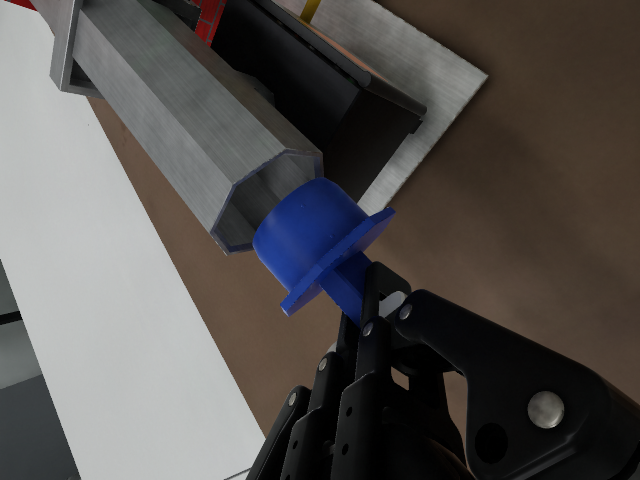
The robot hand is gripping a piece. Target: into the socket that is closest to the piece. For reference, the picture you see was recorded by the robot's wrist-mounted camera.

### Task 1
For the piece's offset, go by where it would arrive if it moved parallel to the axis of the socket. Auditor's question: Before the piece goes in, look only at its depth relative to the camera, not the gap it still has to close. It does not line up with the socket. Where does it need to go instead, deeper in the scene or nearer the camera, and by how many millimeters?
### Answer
Nearer the camera, 8 mm

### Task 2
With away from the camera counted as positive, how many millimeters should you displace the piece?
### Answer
-8 mm

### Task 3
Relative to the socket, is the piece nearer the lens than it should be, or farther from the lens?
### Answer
Farther

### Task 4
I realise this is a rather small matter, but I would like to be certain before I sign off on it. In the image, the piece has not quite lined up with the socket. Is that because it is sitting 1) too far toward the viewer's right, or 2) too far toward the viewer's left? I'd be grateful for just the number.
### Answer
1

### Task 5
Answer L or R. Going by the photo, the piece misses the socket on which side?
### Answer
R

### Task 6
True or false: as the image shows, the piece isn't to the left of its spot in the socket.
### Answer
True

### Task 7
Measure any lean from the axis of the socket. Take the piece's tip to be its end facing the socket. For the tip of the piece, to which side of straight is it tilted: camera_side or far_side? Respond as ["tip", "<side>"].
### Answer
["tip", "camera_side"]

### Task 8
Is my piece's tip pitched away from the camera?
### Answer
No.
